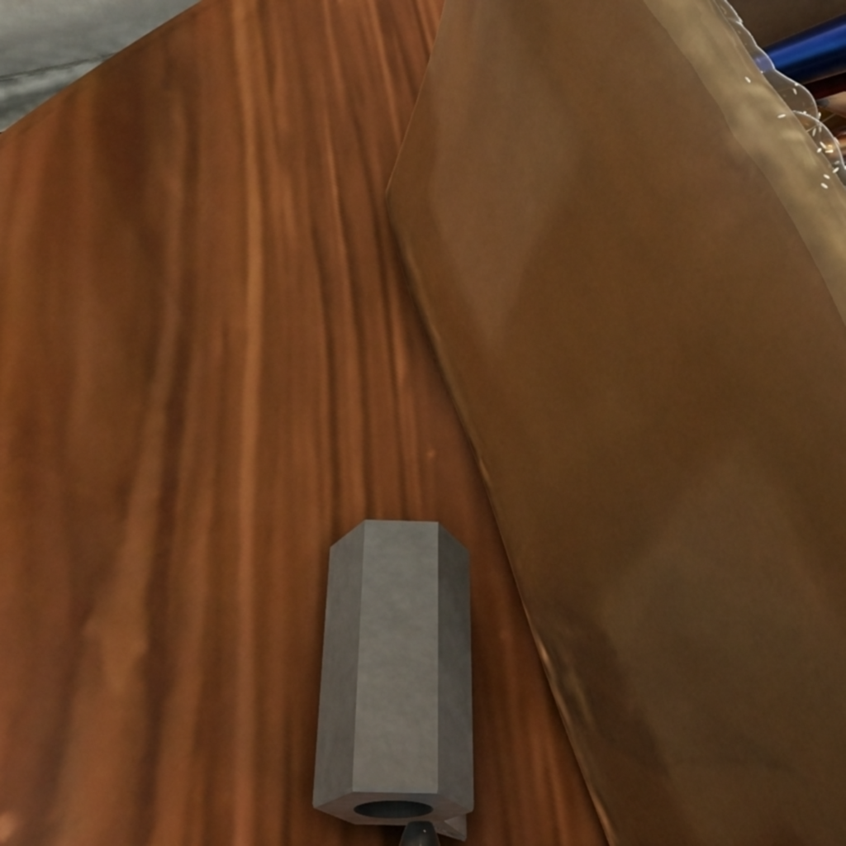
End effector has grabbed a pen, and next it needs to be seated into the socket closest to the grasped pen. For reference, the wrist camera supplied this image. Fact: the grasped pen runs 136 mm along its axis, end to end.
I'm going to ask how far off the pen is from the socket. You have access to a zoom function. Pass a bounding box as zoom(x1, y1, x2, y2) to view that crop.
zoom(320, 596, 570, 846)
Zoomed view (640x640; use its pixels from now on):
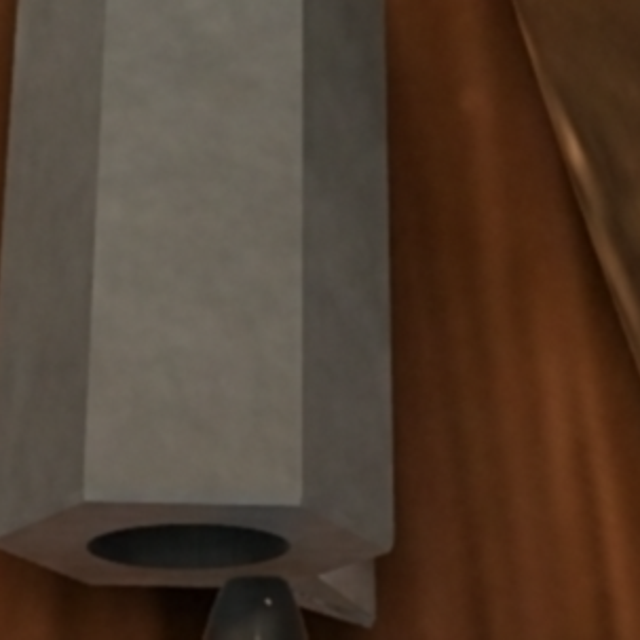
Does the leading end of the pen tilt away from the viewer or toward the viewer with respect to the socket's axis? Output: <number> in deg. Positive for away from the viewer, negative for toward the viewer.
-14
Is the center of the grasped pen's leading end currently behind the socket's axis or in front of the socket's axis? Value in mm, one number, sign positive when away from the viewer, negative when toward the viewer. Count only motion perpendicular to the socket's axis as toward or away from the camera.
1.6
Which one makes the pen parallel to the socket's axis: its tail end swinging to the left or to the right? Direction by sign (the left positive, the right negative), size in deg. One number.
0
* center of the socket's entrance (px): (188,547)
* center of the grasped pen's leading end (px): (256,575)
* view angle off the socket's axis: 77°
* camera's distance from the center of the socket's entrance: 15.9 cm
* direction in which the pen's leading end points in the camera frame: [0.01, -0.94, 0.35]
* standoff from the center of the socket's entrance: 1.2 mm
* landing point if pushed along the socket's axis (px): (256,554)
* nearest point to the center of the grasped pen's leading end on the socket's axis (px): (187,568)
